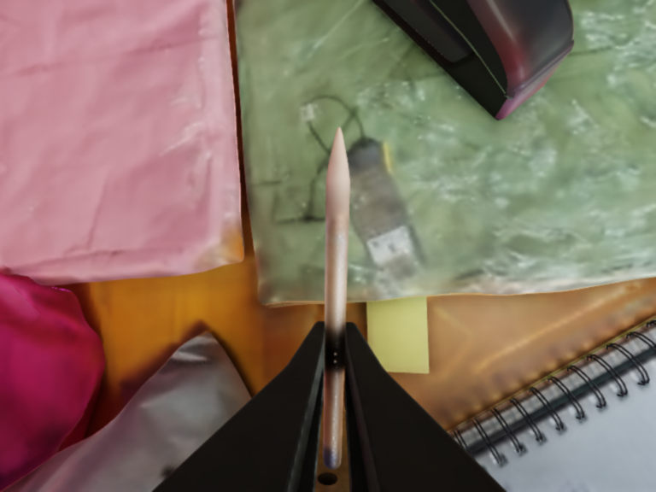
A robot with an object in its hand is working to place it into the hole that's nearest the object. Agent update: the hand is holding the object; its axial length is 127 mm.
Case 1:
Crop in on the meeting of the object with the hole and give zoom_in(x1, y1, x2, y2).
zoom_in(270, 362, 400, 492)
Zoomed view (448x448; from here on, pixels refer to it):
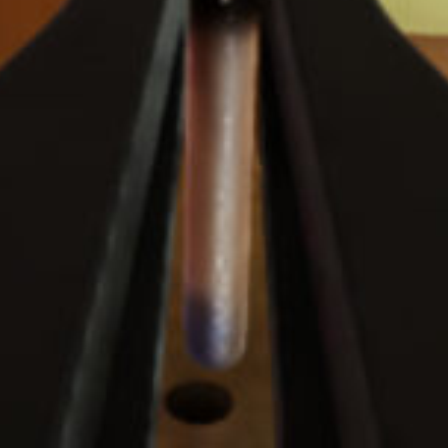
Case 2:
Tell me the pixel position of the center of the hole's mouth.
(199, 401)
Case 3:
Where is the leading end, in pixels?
(214, 349)
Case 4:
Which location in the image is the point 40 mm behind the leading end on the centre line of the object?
(220, 64)
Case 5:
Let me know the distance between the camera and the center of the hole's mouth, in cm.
15.3 cm
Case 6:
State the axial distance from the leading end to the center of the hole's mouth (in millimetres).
3.7 mm
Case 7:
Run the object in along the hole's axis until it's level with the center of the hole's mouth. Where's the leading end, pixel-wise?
(213, 383)
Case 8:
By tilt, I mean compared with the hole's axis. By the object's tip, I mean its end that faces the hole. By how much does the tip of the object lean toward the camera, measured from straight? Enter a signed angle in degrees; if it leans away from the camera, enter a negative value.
-23°
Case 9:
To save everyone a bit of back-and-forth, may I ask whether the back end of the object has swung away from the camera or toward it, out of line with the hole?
Toward
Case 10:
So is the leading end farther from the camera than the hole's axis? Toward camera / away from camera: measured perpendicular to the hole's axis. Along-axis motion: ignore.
Yes
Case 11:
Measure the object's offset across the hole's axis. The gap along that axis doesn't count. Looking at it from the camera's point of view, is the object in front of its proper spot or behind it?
behind
